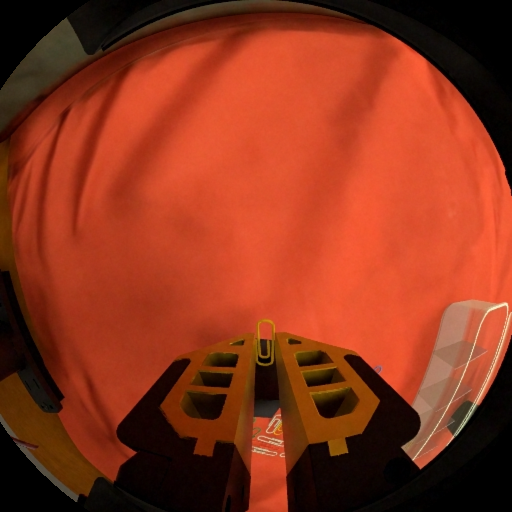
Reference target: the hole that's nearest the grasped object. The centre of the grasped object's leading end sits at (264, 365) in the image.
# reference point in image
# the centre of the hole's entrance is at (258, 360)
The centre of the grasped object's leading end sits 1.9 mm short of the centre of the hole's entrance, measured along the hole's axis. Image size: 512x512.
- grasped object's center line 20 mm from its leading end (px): (263, 342)
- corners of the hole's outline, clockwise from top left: (245, 353), (271, 356), (271, 366), (245, 363)
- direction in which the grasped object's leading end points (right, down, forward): [0.05, 0.88, 0.47]
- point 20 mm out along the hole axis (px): (266, 337)
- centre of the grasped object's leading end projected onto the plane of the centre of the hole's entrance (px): (264, 367)
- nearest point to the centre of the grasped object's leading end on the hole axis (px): (259, 358)
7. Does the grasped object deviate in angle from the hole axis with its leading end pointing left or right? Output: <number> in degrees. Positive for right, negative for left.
12
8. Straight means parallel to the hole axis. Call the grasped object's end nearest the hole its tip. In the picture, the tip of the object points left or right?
right
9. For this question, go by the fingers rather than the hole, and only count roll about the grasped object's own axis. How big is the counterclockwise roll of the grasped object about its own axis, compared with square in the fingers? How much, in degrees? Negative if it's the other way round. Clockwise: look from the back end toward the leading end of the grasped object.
-6
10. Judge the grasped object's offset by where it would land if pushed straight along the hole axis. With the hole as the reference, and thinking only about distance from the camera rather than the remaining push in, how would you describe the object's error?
Closer to the camera than the target
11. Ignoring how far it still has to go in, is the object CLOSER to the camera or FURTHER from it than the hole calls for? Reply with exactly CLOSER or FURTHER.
CLOSER
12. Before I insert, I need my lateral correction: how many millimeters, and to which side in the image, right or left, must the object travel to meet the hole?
4 mm, left
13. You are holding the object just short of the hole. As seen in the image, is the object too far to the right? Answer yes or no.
Yes
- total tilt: 12°
